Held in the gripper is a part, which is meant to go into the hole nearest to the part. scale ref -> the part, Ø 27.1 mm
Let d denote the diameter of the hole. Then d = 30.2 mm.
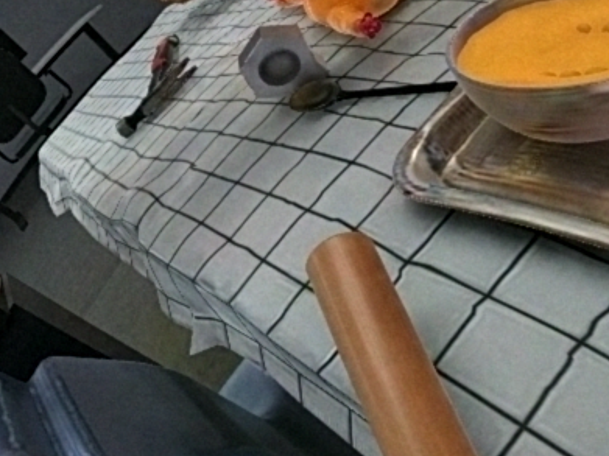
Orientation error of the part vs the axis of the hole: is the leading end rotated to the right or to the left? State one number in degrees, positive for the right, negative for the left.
-3.8
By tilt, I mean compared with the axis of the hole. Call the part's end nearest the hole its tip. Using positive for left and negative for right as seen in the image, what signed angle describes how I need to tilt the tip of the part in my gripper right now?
-3.8°
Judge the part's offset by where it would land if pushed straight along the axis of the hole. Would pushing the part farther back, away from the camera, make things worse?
No
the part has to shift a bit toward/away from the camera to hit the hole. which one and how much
away, 10.1 mm
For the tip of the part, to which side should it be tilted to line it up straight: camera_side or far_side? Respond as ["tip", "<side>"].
["tip", "far_side"]
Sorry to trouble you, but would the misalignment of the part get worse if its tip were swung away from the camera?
No
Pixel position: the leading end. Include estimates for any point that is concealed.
(339, 255)
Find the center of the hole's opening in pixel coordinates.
(279, 67)
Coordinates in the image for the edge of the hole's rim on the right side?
(300, 60)
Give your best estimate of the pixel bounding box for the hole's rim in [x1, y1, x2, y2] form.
[258, 48, 300, 86]
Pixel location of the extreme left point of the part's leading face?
(305, 270)
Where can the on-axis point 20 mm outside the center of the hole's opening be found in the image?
(281, 76)
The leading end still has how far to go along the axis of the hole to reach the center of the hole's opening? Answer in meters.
Can't tell exactly at this size: probably 0.2230 to 0.2670 m. A closer look would help.
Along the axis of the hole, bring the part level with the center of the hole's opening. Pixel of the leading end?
(276, 55)
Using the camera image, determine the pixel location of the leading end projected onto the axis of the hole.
(344, 274)
